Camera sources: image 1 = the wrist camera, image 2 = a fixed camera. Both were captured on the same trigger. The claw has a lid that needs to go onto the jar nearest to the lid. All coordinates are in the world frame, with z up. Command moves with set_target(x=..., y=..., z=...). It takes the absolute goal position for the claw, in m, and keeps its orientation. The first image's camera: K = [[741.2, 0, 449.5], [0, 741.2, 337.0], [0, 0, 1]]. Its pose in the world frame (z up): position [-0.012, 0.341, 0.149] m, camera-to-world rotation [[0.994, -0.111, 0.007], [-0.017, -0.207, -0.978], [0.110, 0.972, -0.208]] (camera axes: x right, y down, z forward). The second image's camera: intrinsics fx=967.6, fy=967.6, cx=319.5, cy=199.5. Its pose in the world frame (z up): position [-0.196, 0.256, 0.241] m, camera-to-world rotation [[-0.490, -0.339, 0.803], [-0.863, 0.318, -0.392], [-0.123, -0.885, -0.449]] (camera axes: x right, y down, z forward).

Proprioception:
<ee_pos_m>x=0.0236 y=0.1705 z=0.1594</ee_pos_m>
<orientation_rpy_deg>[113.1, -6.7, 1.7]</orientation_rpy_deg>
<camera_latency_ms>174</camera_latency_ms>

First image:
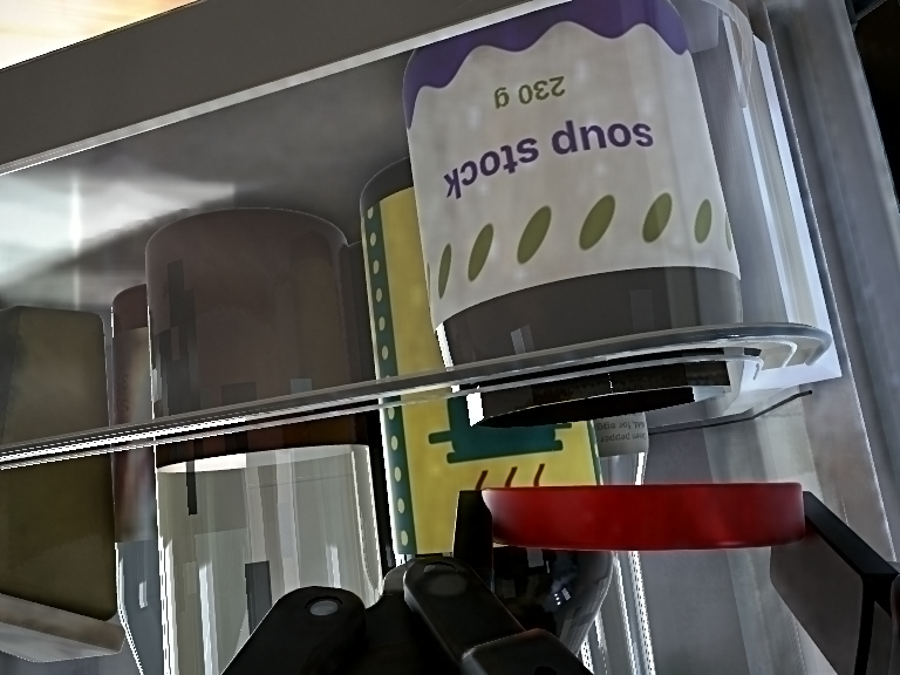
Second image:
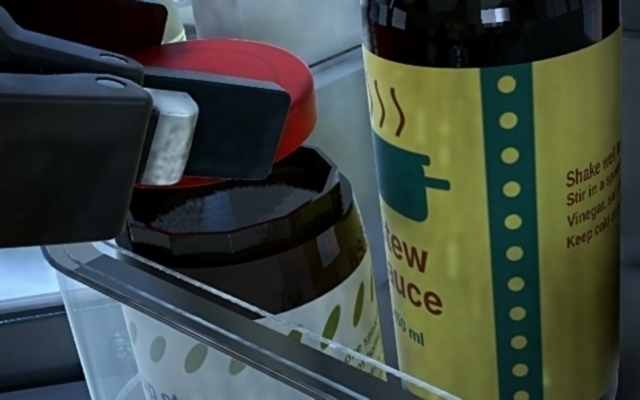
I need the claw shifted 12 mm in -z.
set_target(x=0.0236, y=0.1705, z=0.1474)
